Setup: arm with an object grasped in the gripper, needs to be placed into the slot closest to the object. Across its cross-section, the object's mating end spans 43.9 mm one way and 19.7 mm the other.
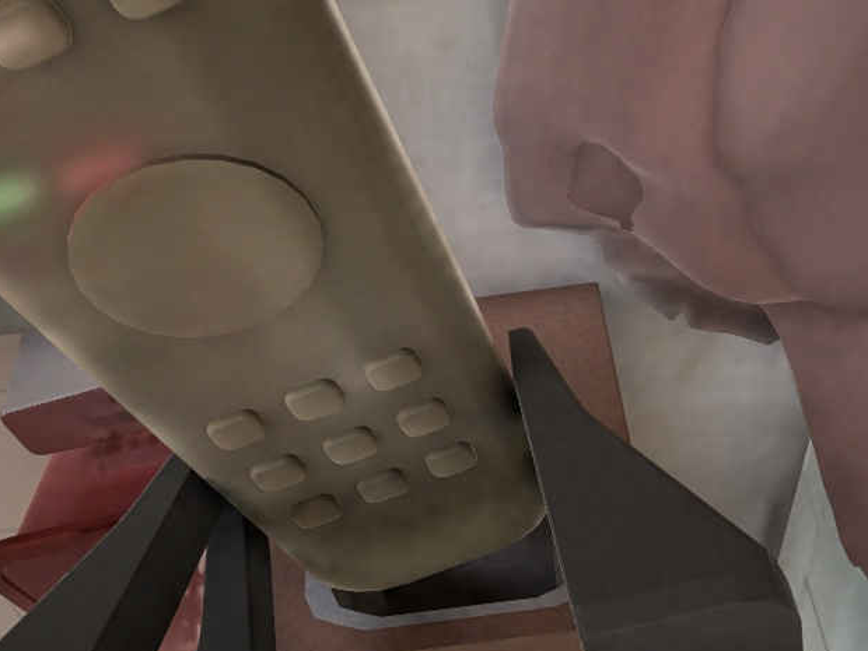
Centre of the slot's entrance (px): (455, 555)
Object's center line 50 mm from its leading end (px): (335, 386)
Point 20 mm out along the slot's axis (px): (440, 492)
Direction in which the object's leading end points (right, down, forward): [0.27, 0.51, 0.82]
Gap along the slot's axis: 7 mm
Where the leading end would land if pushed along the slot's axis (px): (452, 557)
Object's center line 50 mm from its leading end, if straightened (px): (402, 344)
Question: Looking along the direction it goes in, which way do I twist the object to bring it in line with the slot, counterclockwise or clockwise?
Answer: Twist it 8° clockwise.
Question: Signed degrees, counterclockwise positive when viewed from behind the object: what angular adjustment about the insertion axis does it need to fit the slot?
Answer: -8
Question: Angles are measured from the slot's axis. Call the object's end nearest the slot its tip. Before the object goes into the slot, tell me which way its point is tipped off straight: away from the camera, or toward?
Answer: Away
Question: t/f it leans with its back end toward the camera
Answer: true
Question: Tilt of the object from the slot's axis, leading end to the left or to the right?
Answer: Right
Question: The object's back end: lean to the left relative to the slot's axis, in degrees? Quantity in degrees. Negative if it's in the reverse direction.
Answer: 12
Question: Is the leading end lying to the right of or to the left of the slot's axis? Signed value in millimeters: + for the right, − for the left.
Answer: -1
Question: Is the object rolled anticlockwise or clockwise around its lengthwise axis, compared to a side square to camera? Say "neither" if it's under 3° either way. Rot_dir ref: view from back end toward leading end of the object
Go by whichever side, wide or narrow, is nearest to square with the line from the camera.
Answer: Clockwise
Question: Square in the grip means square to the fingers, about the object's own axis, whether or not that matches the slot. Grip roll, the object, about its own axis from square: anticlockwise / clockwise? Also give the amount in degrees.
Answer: Anticlockwise, 5°
